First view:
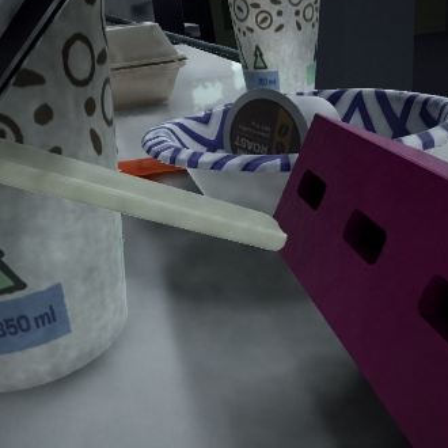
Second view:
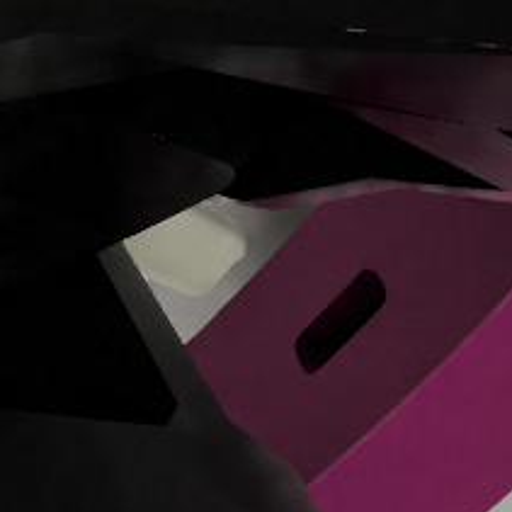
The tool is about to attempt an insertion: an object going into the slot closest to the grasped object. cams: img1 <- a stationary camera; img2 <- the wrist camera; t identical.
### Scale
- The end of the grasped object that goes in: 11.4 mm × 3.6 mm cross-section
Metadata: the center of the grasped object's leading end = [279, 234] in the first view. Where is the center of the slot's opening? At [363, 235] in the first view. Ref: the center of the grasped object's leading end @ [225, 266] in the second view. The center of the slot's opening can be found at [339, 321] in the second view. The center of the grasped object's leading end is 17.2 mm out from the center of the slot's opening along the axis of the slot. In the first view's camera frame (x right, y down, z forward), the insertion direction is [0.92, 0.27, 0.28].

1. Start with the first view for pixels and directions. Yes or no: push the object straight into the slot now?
No. Shift the object 4.1 mm up in the image. Then push it straight in.
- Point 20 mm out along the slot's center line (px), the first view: [270, 208]
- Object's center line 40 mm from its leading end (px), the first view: [57, 174]
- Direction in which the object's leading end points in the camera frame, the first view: [0.93, 0.26, 0.28]
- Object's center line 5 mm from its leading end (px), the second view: [194, 251]
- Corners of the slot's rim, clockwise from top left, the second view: [370, 261], [391, 296], [307, 380], [290, 343]
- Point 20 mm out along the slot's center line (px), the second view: [226, 266]
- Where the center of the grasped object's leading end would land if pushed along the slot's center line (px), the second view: [319, 312]
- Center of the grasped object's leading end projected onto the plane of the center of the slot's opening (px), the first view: [359, 256]
